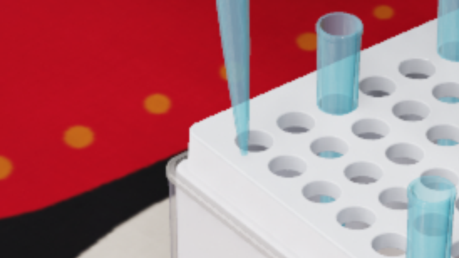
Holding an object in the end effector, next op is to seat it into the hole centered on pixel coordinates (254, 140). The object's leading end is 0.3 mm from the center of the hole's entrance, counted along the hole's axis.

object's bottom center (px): (244, 154)
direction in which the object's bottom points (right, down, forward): [0.04, 0.84, 0.54]
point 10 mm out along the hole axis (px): (255, 98)
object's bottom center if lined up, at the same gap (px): (254, 139)
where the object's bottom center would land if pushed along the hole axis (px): (244, 155)

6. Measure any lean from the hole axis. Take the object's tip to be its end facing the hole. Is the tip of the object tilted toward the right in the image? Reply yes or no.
yes

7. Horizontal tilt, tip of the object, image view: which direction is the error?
Right

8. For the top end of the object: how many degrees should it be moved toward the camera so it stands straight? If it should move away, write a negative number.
+4°

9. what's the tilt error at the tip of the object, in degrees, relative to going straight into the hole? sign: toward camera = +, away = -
+4°

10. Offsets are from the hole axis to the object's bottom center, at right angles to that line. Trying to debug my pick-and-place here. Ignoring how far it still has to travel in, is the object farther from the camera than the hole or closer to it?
Closer

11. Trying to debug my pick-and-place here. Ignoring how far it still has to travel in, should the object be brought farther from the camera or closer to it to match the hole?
Farther
